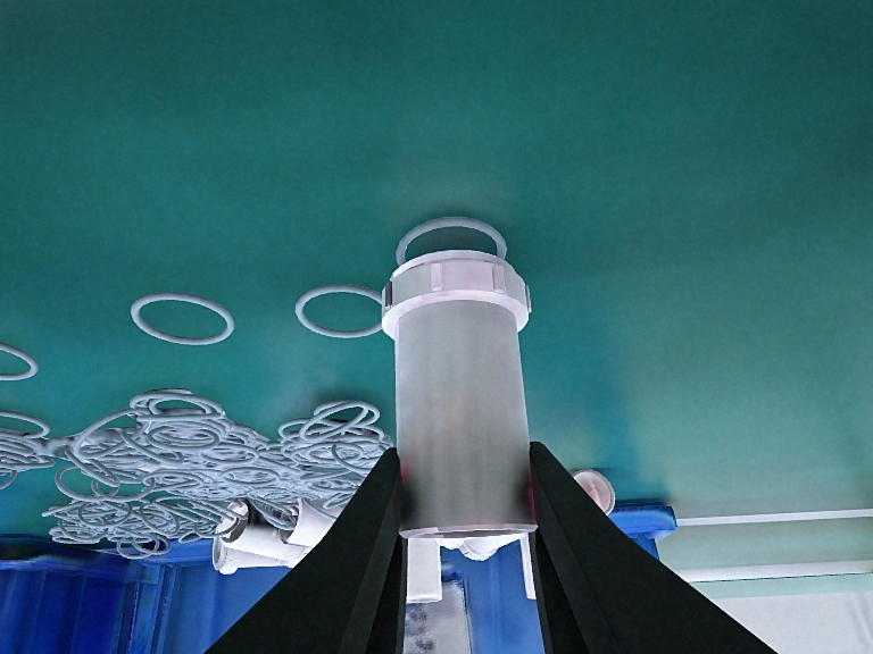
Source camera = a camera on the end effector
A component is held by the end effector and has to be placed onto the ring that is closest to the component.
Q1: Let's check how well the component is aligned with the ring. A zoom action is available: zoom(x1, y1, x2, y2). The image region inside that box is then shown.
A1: zoom(240, 170, 700, 630)
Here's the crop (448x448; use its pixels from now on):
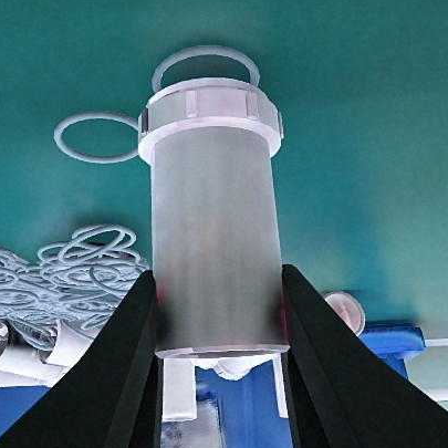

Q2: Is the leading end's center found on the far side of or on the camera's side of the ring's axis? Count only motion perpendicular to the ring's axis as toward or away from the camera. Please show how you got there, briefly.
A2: Leading end at [207, 107], ring at [205, 85]
Gap along the axis ≈ 7.1 mm
Pushed straight on, it lands at [205, 80]
Its miss has a component of 4.5 px towards the camera
Scale that way ≈ 2.71 px/mm
Offset = 4.5 / 2.71 = 1.7 mm
Answer: camera's side

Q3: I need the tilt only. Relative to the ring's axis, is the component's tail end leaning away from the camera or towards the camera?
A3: away

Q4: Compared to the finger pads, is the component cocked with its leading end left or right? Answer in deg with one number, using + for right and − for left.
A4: -1
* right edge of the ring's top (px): [259, 81]
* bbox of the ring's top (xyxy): [152, 49, 259, 115]
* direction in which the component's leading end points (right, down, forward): [-0.04, -0.92, 0.39]
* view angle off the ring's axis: 53°
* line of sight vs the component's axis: 62°
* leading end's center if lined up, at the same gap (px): [207, 111]
